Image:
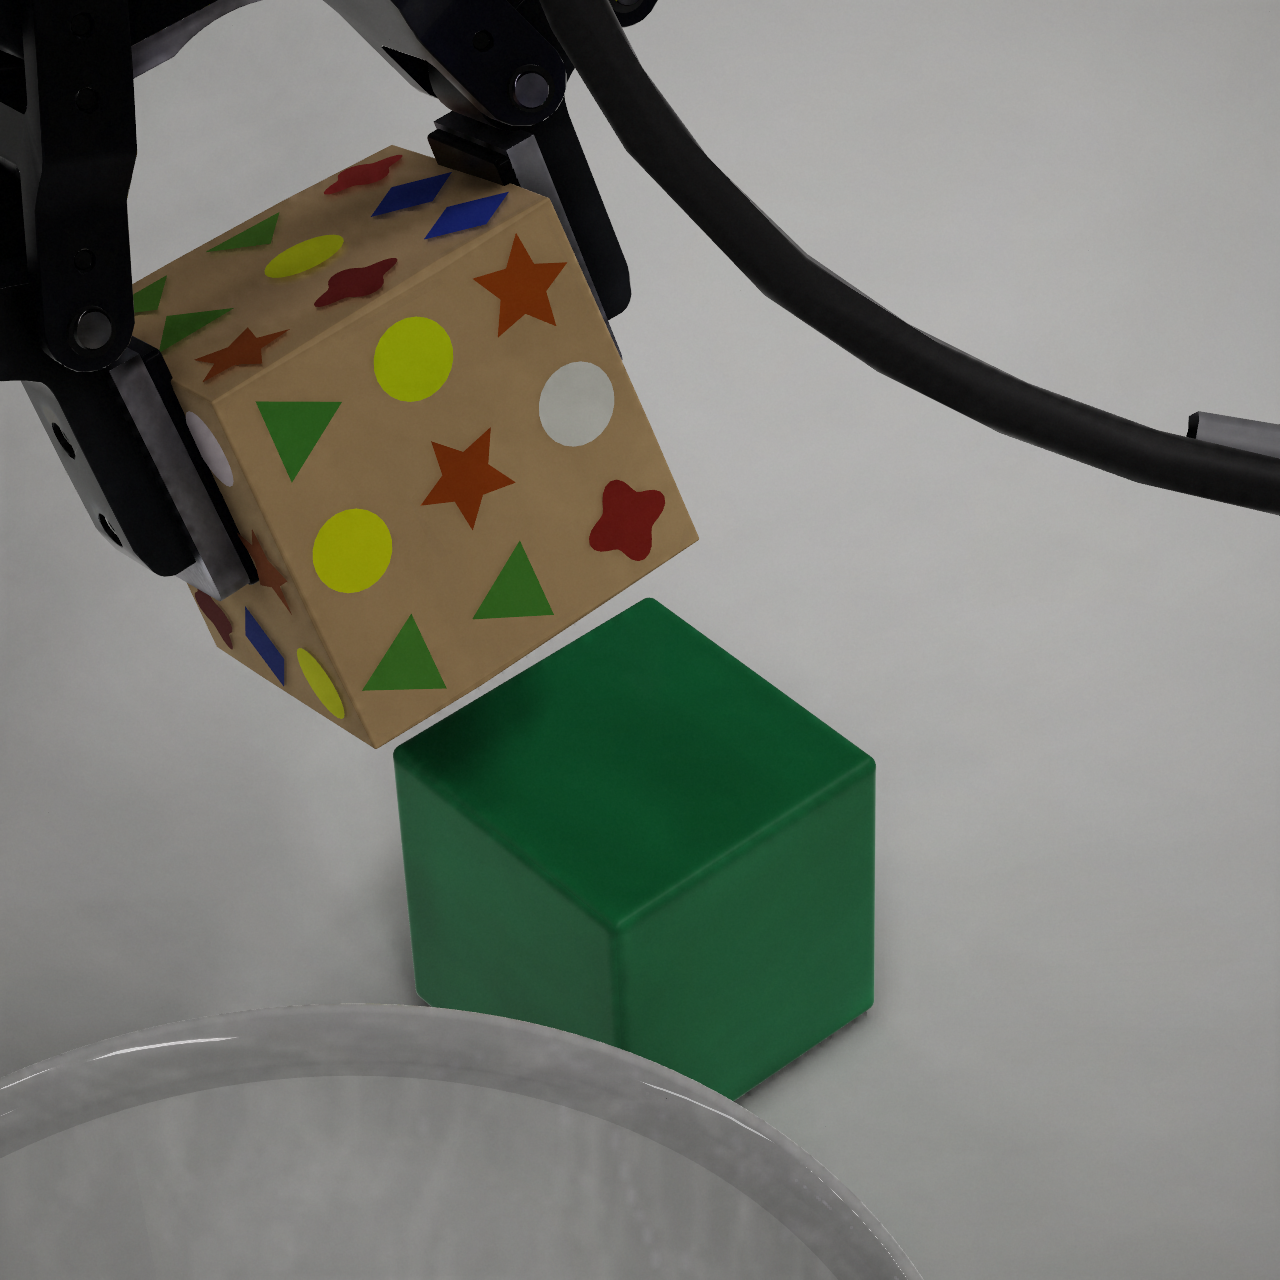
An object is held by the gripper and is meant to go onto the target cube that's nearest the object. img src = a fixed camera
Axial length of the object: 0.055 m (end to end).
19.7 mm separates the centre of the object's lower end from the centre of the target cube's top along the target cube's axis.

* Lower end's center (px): [458, 606]
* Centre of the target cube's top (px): [632, 752]
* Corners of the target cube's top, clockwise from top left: [385, 747], [649, 588], [882, 757], [614, 930]
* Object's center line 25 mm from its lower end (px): [388, 452]
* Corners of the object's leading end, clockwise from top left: [223, 658], [532, 472], [706, 552], [376, 756]
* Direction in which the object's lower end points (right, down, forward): [0.36, 0.83, 0.43]
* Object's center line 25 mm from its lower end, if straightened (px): [447, 466]
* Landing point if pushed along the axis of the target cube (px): [467, 711]
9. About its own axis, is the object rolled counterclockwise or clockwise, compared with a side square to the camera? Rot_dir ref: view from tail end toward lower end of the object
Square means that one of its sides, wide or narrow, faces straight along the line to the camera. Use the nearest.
Counterclockwise
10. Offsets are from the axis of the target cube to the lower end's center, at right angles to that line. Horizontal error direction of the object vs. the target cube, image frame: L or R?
L
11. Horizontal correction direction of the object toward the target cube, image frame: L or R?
R
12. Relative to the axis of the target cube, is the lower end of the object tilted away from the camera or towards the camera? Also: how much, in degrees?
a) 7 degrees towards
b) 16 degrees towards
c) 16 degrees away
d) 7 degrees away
b
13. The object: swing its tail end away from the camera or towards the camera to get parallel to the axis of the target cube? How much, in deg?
16 degrees towards
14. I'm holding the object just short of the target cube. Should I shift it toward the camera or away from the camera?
I should shift it toward the camera.
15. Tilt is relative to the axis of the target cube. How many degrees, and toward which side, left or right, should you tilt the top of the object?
18 degrees, right
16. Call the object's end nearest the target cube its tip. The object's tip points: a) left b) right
b
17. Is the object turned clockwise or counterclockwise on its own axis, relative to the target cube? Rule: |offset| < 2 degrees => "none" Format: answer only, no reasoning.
Clockwise
